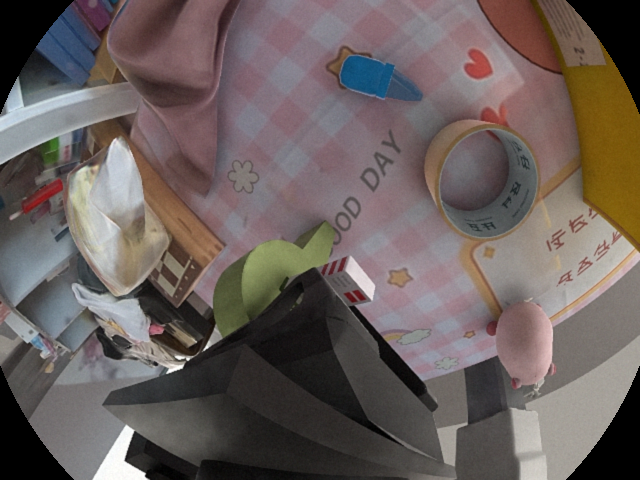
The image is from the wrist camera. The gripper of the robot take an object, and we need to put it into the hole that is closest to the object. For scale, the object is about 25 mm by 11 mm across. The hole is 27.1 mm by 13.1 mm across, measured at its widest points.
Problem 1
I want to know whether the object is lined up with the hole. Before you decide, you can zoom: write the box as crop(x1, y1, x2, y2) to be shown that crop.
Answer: crop(260, 230, 380, 350)
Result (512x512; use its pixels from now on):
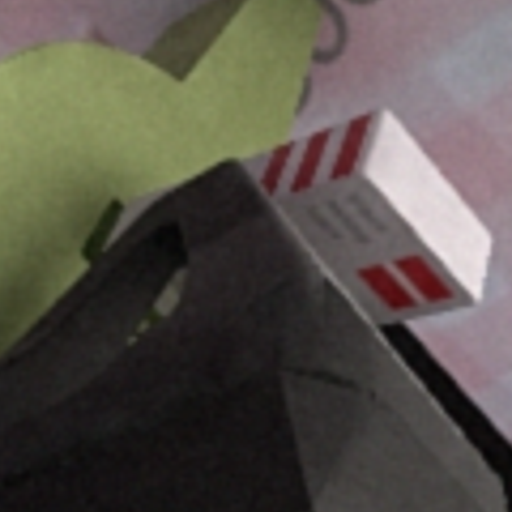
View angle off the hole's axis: 49°
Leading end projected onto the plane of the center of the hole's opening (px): (156,287)
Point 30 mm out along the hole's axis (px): (318,220)
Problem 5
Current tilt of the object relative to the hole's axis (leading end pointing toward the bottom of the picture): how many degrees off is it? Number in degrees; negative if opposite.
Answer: -5
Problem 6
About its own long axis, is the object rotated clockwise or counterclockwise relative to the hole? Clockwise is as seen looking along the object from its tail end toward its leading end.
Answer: Counterclockwise
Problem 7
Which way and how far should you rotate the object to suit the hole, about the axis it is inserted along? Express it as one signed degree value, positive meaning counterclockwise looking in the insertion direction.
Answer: -5°
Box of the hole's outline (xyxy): [79, 194, 227, 377]
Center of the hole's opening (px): (157,287)
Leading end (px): (169,281)
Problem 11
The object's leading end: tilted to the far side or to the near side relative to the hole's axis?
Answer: Far side
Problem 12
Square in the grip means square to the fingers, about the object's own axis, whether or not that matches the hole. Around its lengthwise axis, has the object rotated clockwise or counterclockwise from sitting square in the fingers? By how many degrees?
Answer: Counterclockwise, 5°
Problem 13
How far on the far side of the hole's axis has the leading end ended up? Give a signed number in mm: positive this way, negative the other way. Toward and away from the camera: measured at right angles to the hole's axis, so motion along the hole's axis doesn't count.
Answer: 0
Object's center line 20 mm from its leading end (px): (271,254)
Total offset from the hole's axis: 0 mm
